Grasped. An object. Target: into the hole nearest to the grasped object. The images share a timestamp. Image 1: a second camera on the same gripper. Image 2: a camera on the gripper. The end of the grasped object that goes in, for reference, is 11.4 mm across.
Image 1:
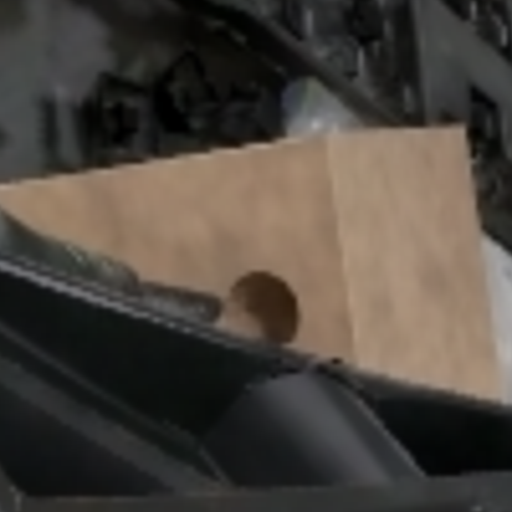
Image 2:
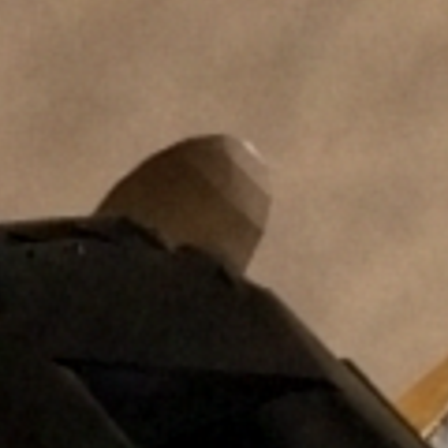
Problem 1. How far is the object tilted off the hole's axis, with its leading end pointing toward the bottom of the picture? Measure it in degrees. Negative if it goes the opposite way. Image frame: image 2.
-4.1
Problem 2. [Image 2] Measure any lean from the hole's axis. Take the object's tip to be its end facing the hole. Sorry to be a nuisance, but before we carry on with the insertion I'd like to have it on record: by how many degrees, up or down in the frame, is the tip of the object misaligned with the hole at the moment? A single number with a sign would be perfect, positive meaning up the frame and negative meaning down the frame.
+4.1°
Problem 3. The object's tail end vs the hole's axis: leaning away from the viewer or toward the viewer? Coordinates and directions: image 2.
away
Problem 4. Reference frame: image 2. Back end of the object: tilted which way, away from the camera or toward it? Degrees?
Away from the camera, 9.9°
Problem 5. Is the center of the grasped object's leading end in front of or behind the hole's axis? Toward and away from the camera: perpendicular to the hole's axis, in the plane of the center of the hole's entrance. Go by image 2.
behind
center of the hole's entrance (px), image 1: x=262, y=314
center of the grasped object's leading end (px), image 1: x=211, y=308
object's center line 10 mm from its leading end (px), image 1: x=170, y=303
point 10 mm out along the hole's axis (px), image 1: x=224, y=322
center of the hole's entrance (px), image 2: x=168, y=247
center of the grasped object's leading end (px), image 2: x=319, y=391
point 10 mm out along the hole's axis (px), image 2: x=276, y=351
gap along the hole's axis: 12 mm
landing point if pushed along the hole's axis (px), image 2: x=189, y=266
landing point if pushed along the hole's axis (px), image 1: x=256, y=299
